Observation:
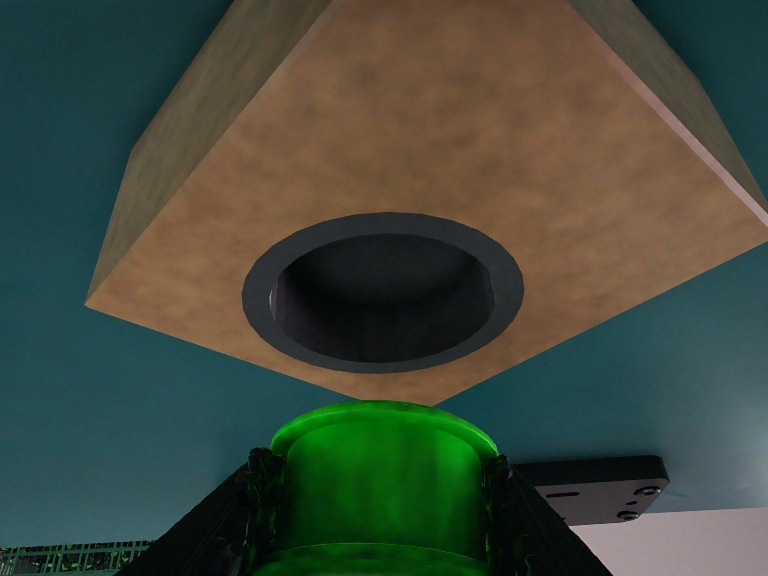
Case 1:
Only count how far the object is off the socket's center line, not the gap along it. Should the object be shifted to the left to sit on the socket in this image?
No

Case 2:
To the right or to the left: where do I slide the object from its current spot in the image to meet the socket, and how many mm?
To the right, 0.8 mm

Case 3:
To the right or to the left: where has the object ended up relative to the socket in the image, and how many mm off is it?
To the left, 0.8 mm

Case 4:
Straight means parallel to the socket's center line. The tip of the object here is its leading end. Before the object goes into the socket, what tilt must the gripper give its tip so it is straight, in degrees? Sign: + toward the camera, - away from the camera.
+4°

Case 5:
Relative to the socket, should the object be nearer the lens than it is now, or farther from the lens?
Nearer

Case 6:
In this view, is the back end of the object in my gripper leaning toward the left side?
Yes

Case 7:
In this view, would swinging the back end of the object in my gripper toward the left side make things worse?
Yes

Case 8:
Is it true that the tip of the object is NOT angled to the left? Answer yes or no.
yes
